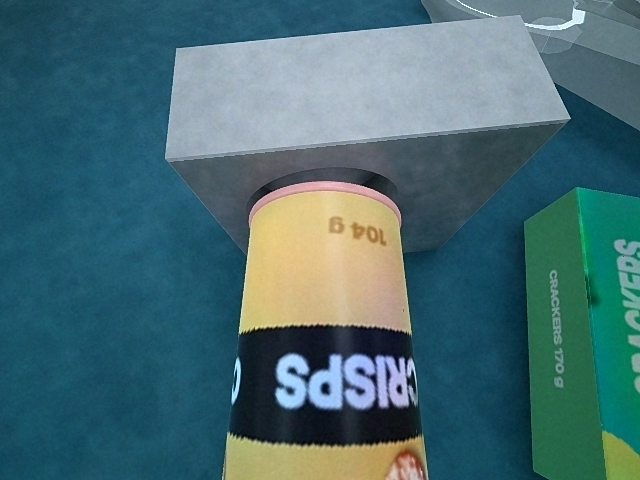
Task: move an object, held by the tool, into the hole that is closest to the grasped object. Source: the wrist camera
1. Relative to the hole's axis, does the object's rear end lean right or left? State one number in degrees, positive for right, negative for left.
-5
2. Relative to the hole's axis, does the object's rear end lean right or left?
Left
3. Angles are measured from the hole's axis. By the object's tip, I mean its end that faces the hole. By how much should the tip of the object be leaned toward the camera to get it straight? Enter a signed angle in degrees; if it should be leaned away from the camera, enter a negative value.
4°
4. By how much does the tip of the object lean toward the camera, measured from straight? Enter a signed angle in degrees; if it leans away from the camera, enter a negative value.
-4°
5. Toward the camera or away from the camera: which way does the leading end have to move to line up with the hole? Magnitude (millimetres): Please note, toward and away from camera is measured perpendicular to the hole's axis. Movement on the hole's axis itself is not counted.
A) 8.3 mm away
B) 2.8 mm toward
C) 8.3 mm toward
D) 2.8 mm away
D
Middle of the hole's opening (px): [323, 211]
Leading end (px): [324, 224]
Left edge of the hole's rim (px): [248, 219]
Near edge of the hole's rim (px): [318, 168]
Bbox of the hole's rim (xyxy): [245, 167, 399, 239]
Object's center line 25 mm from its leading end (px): [324, 283]
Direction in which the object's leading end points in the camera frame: [0.01, -0.91, 0.42]
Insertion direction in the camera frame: [-0.09, -0.93, 0.36]
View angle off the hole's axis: 64°
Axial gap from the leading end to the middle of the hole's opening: 7.2 mm
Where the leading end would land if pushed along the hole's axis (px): [323, 208]
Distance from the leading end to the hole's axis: 2.8 mm
